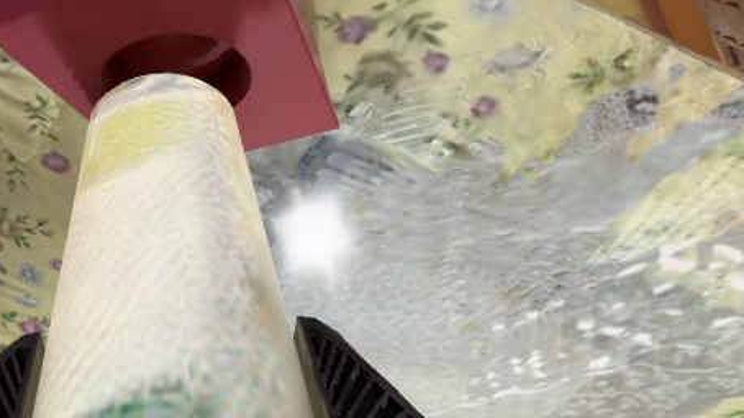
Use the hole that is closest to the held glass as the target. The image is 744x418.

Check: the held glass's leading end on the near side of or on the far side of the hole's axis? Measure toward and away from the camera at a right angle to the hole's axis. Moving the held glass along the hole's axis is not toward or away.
far side
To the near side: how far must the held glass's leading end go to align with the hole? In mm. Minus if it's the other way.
11.6
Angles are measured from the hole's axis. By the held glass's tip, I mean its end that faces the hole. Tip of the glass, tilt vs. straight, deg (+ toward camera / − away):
-10.3°
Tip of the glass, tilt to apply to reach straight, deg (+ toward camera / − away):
10.3°
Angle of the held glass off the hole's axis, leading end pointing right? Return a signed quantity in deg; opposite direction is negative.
-0.8
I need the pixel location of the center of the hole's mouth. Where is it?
(175,85)
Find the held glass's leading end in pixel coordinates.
(162,122)
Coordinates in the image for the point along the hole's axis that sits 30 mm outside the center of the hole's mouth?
(178,156)
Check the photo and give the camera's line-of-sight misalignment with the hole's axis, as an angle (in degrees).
53.7°
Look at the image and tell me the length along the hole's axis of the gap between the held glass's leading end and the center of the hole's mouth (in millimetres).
9.2 mm
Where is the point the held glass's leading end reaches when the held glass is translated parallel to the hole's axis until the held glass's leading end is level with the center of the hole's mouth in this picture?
(162,102)
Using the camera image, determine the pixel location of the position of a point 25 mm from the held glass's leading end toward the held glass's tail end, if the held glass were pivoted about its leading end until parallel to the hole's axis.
(164,183)
